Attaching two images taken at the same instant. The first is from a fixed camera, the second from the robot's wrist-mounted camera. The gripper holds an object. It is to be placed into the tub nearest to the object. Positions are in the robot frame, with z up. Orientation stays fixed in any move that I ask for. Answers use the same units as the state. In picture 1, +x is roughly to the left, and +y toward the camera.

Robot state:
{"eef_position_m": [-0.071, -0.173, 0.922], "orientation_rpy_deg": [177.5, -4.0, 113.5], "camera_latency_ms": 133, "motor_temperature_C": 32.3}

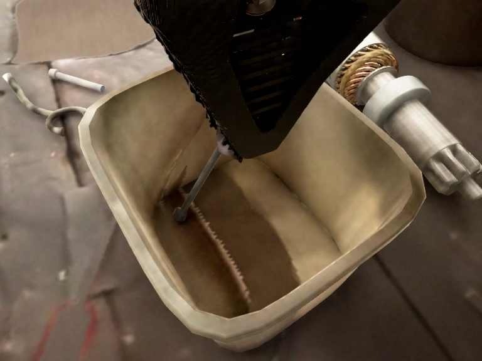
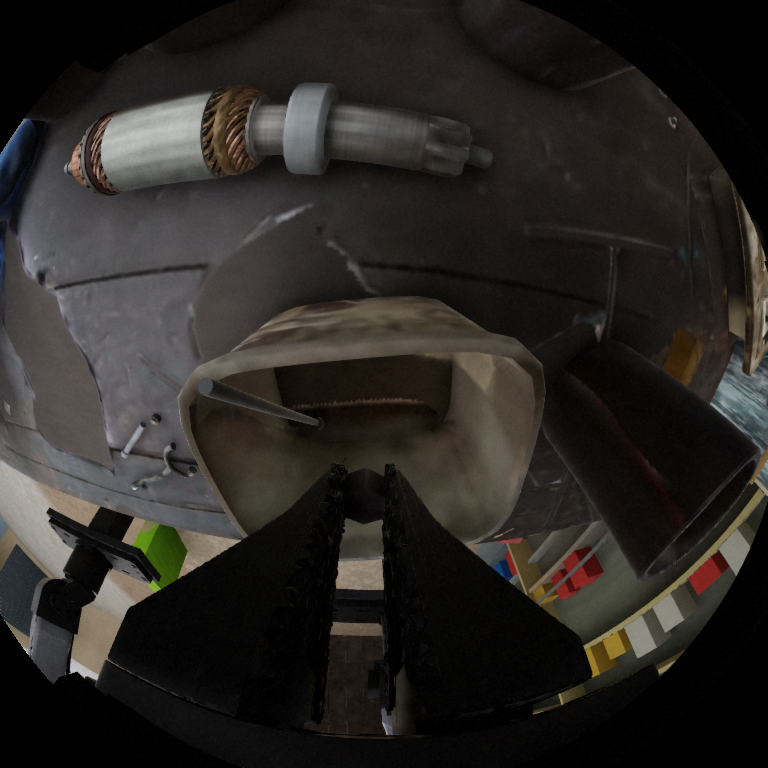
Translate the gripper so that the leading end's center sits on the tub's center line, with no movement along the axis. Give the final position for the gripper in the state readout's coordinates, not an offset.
[-0.070, -0.172, 0.922]
